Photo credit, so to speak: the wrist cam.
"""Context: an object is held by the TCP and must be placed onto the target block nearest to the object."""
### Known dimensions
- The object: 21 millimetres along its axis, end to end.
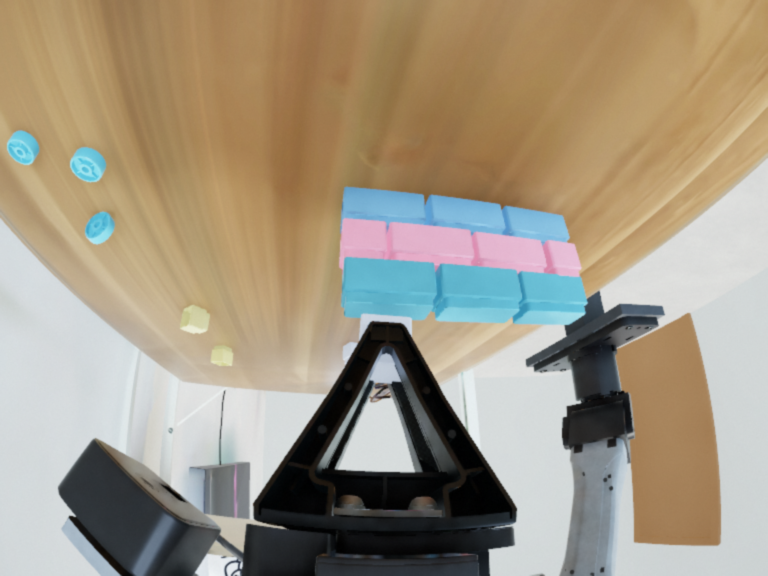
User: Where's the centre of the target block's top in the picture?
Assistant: (387, 312)

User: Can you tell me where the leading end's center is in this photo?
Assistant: (384, 328)

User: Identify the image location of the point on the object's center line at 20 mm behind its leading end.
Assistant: (382, 372)

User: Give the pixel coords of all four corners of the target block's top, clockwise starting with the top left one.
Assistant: (345, 301), (435, 305), (424, 320), (343, 317)

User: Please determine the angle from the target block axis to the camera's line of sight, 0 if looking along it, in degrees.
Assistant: 68°

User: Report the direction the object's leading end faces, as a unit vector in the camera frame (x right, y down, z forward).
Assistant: [0.03, -0.76, 0.64]

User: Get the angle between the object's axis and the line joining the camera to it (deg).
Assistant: 56°

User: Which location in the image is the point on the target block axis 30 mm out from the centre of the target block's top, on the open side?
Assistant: (389, 380)

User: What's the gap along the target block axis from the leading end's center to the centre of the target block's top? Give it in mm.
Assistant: 9.2 mm

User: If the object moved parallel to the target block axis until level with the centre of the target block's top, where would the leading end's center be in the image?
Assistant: (384, 308)

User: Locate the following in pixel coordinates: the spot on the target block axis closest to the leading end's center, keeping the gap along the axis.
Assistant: (388, 332)

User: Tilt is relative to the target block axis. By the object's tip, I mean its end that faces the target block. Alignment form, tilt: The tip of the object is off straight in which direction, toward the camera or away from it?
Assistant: The tip is off straight by 14° away from the camera.

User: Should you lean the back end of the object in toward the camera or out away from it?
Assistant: away

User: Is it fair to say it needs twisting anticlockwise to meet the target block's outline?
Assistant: No

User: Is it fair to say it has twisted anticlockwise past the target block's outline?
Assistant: Yes

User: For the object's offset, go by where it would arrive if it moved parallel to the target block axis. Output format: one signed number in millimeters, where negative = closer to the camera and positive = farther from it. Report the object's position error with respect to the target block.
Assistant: -4.2

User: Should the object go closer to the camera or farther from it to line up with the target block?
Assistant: Farther

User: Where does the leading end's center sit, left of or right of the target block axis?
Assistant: left

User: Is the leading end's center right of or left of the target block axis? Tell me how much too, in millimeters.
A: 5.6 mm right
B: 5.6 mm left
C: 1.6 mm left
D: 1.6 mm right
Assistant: C

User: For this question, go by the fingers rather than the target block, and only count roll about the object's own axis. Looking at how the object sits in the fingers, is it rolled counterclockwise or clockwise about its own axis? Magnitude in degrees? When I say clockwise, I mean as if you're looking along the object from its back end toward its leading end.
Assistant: 0°

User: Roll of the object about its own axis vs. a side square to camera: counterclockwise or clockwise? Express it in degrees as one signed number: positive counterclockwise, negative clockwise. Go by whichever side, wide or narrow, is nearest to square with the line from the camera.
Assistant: -4
